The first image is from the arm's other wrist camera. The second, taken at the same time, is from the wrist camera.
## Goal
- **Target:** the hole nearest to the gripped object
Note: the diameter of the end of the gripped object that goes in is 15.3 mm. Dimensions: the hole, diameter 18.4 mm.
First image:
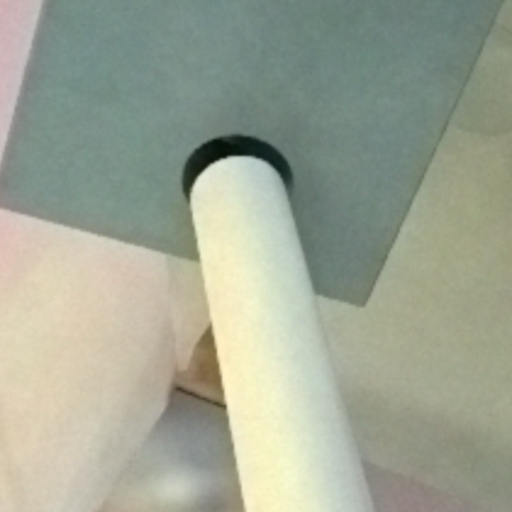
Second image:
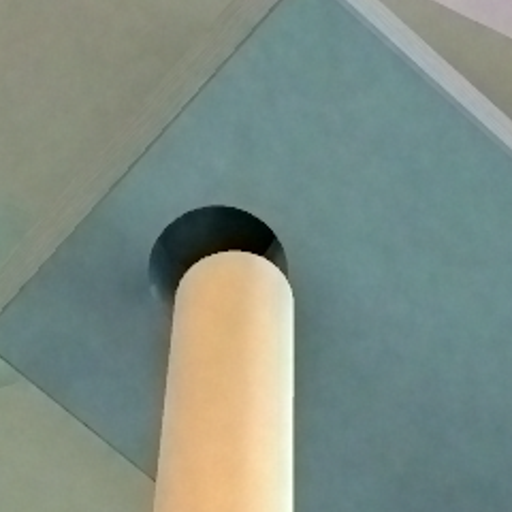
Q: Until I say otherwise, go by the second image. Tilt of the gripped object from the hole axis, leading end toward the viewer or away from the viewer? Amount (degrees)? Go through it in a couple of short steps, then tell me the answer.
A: Leading end at (234, 301)
30 mm back along its center line: (229, 430)
If it were straight, that would be at (238, 389)
The difference has a component of 42.5 px away from the viewer
At about 8.07 px/mm, that's 42.5 / 8.07 = 5.3 mm
Its rear end leans asin(5.3 / 30) = 10° that way, so its leading end points toward the viewer
Answer: Toward, 10 degrees
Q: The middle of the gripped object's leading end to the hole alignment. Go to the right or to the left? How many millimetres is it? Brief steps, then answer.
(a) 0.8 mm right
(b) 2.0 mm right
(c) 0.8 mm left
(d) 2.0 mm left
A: Leading end at (234, 301), hole at (217, 272)
Gap along the axis ≈ 7.4 mm
Pushed straight in, it lands at (233, 282)
Its miss has a component of 15.0 px to the right
Scale that way ≈ 7.66 px/mm
Offset = 15.0 / 7.66 = 2.0 mm
Answer: d
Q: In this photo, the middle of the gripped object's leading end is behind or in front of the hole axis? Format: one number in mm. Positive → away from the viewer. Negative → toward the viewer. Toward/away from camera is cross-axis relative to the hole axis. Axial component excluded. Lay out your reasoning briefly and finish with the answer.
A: The second image: leading end at (234, 301), hole at (217, 272)
The first image: leading end at (237, 196), hole at (237, 183)
Let g be the gap along the axis, d the offset away from the second image's camera, and s the offset to the right in the second image
s ≈ 2.0 mm
In the second image it looks 3.7 mm out along the axis: 0.32 g + 0.95 d - 0.01 s = 3.7
In the first image it looks 2.0 mm out along the axis: 0.55 g - 0.44 d - 0.71 s = 2.0
Solving: g = 7.4 mm, d = 1.4 mm
Answer: 1.4
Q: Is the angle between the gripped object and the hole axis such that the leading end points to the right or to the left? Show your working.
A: Leading end at (234, 301)
30 mm back along its center line: (229, 430)
If it were straight, that would be at (238, 389)
The difference has a component of 10.6 px to the left
At about 8.76 px/mm, that's 10.6 / 8.76 = 1.2 mm
Its rear end leans asin(1.2 / 30) = 2° that way, so its leading end points to the right
Answer: Right
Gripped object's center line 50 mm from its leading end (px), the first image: (284, 391)
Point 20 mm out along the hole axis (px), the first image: (230, 255)
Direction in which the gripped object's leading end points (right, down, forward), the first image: [-0.24, -0.56, 0.80]
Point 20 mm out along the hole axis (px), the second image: (219, 325)
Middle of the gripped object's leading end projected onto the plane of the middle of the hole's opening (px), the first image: (240, 170)
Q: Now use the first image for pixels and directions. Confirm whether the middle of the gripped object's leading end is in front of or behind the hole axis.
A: In front
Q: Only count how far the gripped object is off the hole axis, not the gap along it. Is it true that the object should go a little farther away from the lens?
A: Yes
